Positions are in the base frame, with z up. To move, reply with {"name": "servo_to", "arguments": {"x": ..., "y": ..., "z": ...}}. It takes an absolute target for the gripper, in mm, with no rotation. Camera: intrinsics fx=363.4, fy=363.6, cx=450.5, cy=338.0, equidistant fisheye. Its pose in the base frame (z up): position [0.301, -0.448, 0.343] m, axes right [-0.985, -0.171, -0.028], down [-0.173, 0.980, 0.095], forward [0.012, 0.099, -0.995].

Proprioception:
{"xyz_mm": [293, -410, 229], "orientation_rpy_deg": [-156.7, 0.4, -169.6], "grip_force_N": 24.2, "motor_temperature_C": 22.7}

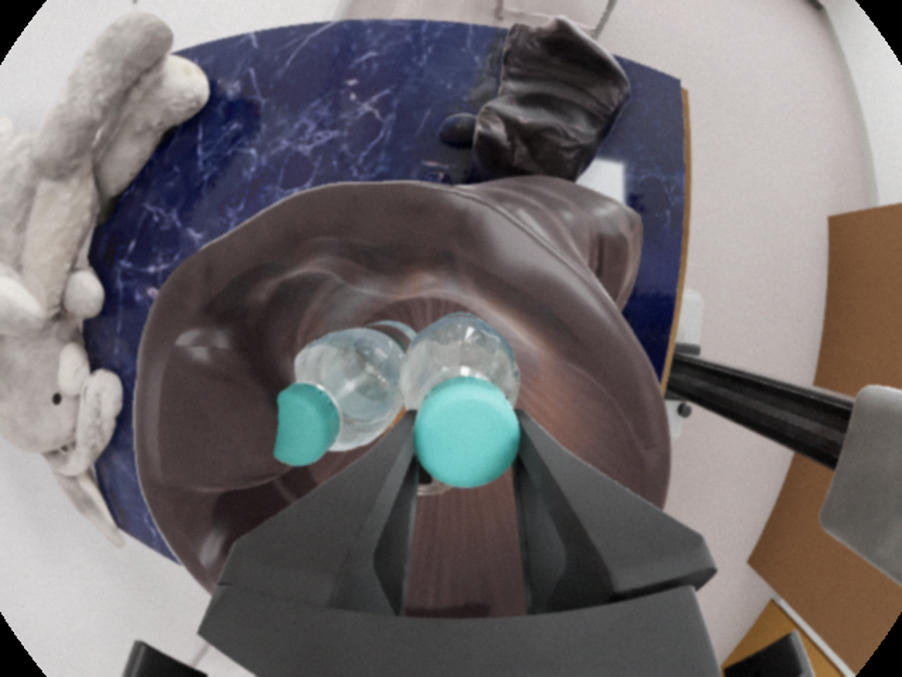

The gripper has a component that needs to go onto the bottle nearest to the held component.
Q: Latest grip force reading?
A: 24.2 N
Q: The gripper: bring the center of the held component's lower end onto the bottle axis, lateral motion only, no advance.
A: {"name": "servo_to", "arguments": {"x": 295, "y": -408, "z": 229}}
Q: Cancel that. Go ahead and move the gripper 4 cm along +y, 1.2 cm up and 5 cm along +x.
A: {"name": "servo_to", "arguments": {"x": 343, "y": -370, "z": 241}}
